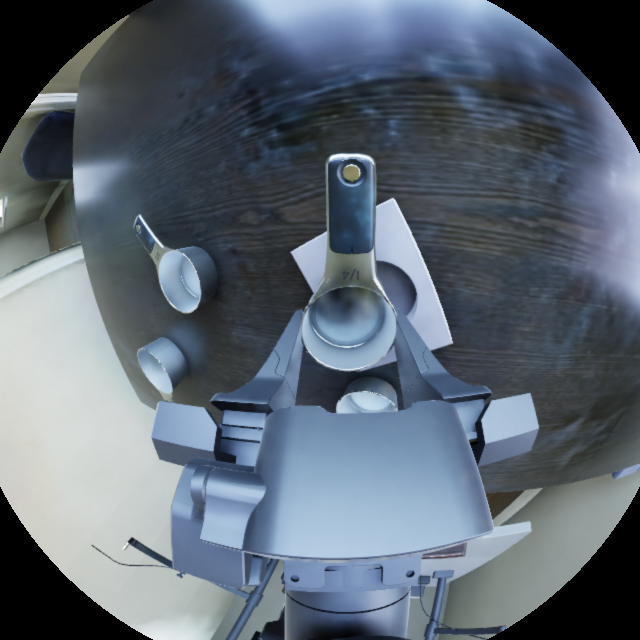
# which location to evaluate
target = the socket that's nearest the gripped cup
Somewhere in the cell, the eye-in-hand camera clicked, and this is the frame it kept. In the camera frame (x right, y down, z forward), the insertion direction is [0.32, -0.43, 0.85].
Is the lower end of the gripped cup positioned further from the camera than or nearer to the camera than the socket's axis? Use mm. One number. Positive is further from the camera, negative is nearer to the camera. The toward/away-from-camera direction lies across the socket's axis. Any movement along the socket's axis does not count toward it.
12

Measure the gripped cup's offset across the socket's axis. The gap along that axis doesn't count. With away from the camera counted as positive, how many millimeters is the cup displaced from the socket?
12 mm

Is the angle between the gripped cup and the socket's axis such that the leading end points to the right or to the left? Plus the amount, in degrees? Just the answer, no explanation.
16 degrees left

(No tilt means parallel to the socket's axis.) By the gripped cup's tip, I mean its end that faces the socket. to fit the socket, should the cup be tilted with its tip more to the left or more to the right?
right

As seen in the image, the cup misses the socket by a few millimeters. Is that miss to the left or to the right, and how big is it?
To the left, 16 mm

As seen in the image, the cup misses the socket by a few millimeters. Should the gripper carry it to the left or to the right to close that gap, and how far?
To the right, 16 mm

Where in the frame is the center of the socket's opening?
(377, 300)

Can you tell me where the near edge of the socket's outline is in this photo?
(393, 263)

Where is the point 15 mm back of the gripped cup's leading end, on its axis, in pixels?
(348, 323)

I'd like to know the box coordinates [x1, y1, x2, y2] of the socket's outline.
[338, 260, 417, 335]

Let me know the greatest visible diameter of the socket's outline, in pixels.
80

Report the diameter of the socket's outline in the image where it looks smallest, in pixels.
74

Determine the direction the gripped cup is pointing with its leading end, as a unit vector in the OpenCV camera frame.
[0.04, -0.45, 0.89]

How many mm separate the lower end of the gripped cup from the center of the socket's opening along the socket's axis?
14 mm

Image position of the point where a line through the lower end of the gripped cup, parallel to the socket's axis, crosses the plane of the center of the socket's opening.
(351, 306)
